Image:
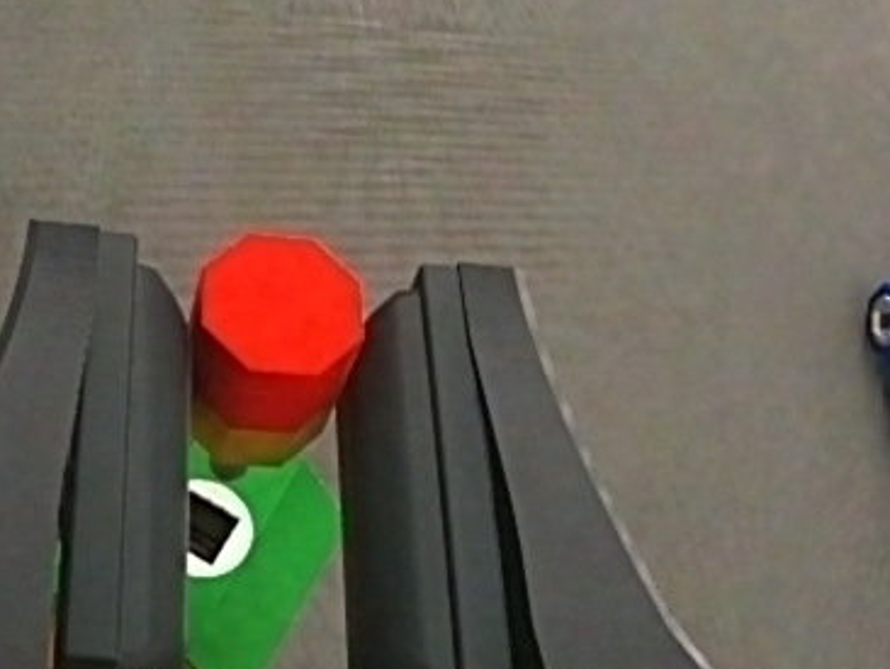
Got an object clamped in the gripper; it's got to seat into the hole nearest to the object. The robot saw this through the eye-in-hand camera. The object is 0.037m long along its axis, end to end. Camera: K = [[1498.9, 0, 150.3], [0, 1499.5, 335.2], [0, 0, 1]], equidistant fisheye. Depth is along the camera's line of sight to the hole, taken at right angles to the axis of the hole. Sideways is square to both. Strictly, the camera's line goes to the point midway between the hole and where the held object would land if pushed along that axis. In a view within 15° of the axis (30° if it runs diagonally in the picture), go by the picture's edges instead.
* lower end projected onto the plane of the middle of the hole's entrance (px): [209, 509]
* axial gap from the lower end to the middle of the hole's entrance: 12.5 mm
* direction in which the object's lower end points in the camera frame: [-0.11, 0.51, 0.85]
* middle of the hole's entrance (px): [201, 527]
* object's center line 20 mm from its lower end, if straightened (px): [257, 392]
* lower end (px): [226, 468]
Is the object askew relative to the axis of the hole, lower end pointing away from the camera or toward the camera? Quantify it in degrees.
1 deg toward
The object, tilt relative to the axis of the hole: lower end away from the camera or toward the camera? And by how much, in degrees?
1 deg toward
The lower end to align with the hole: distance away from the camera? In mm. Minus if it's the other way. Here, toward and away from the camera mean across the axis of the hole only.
-2.8
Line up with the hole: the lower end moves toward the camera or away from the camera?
toward
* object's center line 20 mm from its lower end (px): [254, 386]
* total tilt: 2 deg
